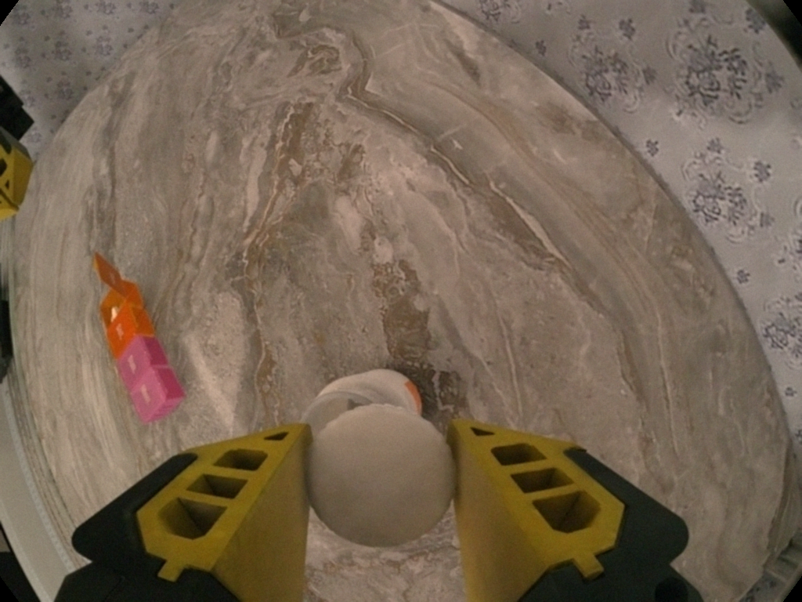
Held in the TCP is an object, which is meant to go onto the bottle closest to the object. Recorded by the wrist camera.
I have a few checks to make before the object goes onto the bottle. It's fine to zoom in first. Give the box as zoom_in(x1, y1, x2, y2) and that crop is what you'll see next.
zoom_in(240, 272, 570, 602)
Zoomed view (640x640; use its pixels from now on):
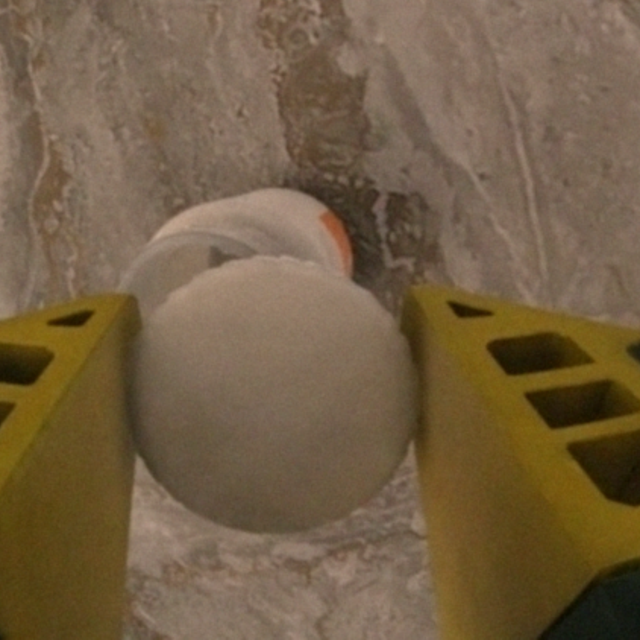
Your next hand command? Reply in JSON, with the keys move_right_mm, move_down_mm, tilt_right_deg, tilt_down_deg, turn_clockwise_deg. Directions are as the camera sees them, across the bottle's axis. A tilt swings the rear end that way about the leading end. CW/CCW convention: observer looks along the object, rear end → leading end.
{"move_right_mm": -15.1, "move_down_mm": -5.1, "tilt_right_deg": -10, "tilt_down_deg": 9, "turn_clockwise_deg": 0}
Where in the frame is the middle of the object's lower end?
(272, 383)
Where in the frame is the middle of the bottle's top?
(201, 327)
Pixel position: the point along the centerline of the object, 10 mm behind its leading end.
(271, 396)
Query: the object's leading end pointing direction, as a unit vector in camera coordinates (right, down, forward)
[-0.05, 0.30, 0.95]
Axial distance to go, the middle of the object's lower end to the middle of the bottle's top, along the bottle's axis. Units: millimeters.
12 mm
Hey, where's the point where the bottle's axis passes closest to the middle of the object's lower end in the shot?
(179, 346)
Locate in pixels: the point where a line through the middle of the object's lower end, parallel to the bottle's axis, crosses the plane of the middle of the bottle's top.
(285, 360)
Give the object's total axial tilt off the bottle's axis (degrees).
14
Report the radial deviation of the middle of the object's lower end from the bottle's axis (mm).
16
